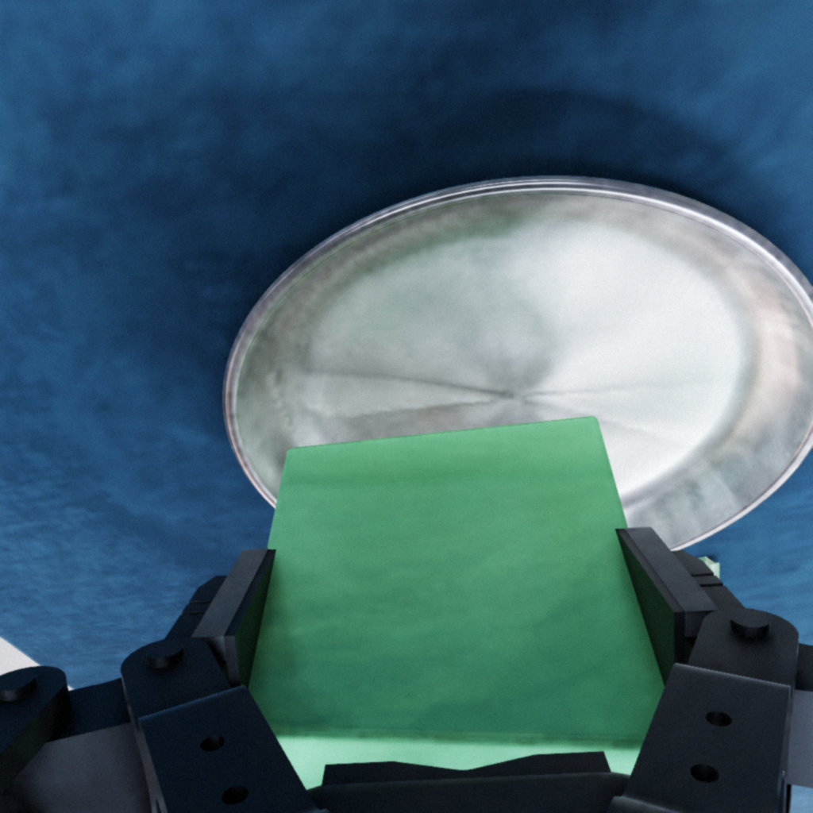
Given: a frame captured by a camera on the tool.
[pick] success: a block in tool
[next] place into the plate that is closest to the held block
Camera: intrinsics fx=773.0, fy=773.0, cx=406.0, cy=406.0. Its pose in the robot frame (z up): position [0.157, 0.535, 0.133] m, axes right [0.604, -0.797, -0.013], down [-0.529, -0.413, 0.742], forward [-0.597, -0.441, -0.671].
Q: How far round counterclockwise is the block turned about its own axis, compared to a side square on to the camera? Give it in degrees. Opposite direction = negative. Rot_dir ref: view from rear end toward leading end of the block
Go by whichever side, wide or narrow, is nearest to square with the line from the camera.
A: -1
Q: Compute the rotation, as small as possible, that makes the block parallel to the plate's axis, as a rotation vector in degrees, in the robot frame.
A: [7, -13, 0]
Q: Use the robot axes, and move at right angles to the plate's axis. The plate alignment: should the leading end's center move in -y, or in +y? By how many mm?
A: 0.5 mm -y
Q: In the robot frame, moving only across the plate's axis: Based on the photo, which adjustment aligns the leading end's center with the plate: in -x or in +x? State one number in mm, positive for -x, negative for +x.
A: -25.7
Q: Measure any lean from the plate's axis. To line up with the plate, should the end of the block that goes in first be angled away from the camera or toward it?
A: toward
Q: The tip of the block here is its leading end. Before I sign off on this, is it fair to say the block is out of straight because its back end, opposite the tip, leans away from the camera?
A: No
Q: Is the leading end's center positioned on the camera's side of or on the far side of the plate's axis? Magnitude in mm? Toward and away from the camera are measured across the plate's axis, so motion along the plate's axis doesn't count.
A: 18.3 mm to the far side
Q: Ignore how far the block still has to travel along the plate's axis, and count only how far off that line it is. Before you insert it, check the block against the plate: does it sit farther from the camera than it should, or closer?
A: Farther
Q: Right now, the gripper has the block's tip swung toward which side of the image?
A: Left
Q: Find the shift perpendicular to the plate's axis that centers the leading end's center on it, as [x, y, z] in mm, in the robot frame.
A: [25.7, -0.5, 0.0]
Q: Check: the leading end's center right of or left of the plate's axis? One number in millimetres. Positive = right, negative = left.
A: -18.0
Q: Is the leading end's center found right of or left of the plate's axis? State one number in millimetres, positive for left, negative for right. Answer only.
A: 18.0
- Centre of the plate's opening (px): (516, 438)
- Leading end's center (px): (447, 528)
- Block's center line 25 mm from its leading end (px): (456, 606)
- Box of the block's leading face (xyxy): [282, 413, 596, 624]
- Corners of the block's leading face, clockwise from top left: (282, 444), (596, 413), (587, 600), (323, 624)
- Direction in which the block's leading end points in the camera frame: [-0.04, -0.55, 0.84]
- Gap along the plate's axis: 12.4 mm
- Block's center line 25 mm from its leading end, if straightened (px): (450, 622)
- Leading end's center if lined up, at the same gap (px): (521, 480)
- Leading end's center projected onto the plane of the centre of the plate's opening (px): (446, 487)
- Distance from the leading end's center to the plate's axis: 25.7 mm
